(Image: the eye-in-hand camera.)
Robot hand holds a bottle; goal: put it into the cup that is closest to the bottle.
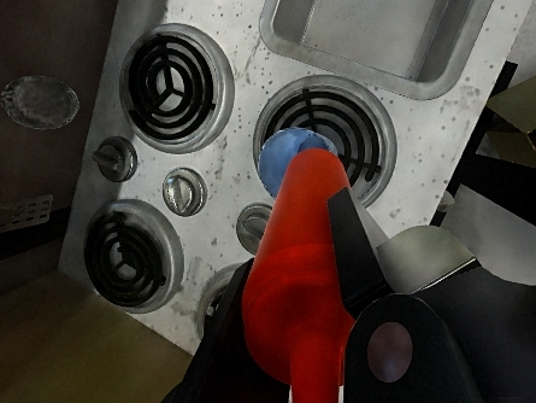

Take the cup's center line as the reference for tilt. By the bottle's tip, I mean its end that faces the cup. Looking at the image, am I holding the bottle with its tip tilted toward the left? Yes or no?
Yes
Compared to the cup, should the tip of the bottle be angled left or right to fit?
Right.
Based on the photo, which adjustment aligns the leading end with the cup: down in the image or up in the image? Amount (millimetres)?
Up, 3.4 mm
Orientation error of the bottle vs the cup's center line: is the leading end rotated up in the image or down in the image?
Up
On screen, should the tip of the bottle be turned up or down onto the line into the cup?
down
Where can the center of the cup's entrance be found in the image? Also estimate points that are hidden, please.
[295, 167]
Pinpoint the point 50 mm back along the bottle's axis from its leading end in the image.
[315, 228]
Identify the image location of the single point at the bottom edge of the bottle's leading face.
[315, 202]
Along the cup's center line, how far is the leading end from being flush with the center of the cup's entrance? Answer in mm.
5.5 mm
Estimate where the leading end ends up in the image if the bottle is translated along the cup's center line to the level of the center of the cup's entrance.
[317, 173]
